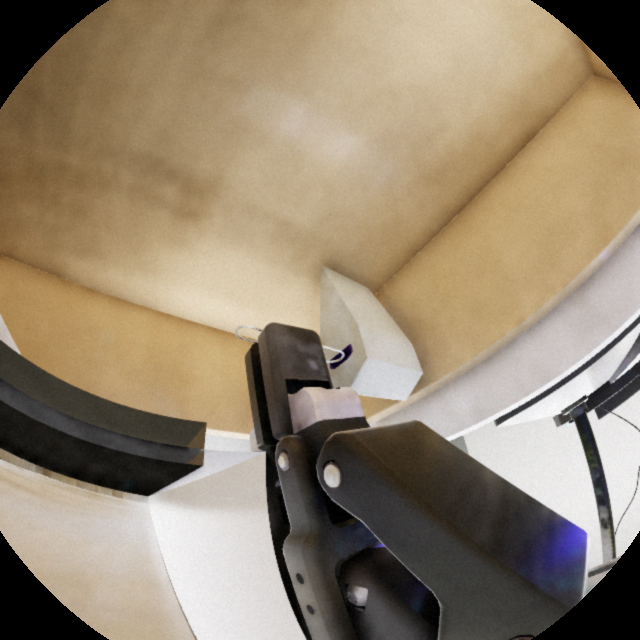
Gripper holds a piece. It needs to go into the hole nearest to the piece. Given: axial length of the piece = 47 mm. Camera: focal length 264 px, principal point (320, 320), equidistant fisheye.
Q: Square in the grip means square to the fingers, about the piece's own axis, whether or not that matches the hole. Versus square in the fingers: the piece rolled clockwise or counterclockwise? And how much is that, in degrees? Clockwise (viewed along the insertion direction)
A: 2 deg clockwise
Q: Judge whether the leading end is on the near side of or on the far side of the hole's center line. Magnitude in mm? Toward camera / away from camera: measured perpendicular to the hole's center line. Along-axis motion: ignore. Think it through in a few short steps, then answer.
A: Leading end at (342, 358), hole at (340, 357)
Gap along the axis ≈ 2.7 mm
Pushed straight in, it lands at (346, 360)
Its miss has a component of 6.3 px to the near side
Scale that way ≈ 1.41 px/mm
Offset = 6.3 / 1.41 = 4.5 mm
Answer: 4.5 mm to the near side
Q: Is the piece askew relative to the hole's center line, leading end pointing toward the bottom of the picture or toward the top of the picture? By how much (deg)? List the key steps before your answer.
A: Leading end at (342, 358)
30 mm back along its center line: (279, 340)
If it were straight, that would be at (279, 341)
The difference has a component of 1.1 px toward the top of the picture
At about 2.71 px/mm, that's 1.1 / 2.71 = 0.4 mm
Its rear end leans asin(0.4 / 30) = 1° that way, so its leading end points toward the bottom of the picture
Answer: 1 deg down
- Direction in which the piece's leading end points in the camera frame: [0.81, 0.30, 0.51]
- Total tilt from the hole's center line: 1 deg
